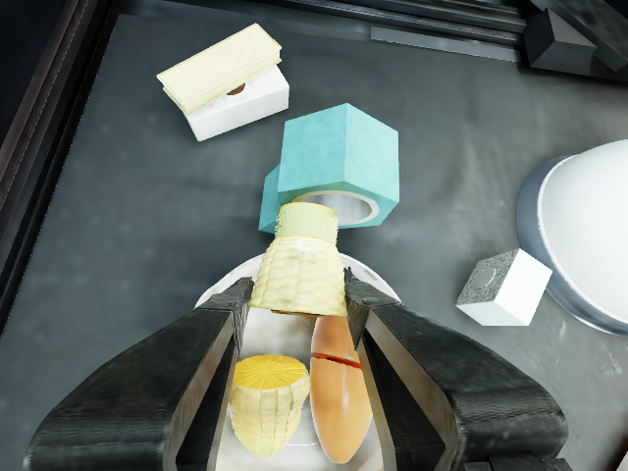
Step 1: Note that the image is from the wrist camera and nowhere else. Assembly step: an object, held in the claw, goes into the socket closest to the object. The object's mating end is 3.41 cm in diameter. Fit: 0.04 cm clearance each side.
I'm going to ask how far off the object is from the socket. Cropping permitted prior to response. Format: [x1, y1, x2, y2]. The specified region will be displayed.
[150, 110, 410, 370]
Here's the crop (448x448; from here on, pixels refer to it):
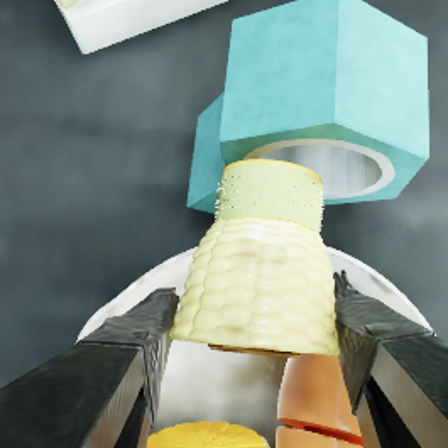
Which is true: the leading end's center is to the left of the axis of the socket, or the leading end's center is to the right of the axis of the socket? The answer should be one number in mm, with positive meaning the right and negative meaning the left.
-11
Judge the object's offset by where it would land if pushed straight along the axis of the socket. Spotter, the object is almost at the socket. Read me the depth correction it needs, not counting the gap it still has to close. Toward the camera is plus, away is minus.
-11 mm
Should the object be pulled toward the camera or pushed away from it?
pushed
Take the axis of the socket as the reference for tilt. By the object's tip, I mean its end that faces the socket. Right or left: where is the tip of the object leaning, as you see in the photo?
right
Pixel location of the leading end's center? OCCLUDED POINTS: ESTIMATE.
(272, 177)
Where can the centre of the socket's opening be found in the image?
(317, 173)
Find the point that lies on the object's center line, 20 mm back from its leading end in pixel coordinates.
(264, 257)
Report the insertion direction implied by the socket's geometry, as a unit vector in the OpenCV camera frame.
[0.07, -0.95, 0.30]
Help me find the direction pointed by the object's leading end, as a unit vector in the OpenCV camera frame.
[0.10, -0.96, 0.25]
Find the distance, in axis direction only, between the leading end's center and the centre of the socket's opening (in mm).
6 mm
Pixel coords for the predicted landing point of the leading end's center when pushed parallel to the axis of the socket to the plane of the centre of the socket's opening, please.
(274, 153)
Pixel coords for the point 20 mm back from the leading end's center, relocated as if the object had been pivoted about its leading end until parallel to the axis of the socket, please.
(266, 256)
